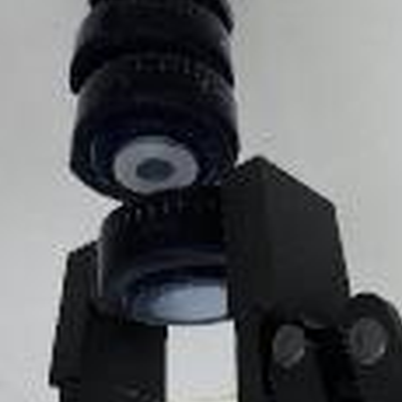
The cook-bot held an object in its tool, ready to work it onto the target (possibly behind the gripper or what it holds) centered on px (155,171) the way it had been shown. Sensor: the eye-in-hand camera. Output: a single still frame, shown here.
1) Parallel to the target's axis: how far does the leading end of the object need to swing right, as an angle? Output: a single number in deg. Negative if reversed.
+4

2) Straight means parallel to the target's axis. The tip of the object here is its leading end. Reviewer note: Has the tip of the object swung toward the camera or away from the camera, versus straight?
The tip has swung 8° toward the camera.

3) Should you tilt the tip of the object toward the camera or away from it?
away

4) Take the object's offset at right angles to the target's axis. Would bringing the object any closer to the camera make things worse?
No
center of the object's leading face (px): [187, 229]
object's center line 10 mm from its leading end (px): [192, 292]
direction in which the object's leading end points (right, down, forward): [-0.05, -0.76, 0.64]
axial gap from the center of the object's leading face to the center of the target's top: 10 mm
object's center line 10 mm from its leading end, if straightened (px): [187, 287]
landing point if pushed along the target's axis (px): [187, 177]
